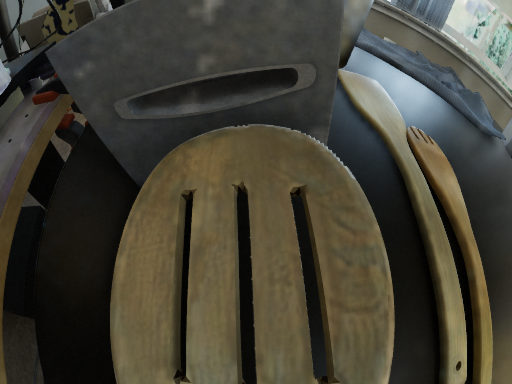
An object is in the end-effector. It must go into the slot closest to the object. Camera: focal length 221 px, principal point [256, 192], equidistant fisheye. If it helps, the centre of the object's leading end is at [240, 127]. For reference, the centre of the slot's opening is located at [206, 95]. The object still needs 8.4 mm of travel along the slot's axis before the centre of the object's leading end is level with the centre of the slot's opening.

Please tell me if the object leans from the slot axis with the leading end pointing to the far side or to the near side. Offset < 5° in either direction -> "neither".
neither
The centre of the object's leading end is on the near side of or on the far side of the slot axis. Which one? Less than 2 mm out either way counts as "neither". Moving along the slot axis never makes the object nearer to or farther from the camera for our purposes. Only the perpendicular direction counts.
far side
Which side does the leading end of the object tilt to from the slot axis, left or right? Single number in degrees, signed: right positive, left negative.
1
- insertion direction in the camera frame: [-0.04, -0.84, 0.55]
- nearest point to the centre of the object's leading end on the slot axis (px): [203, 110]
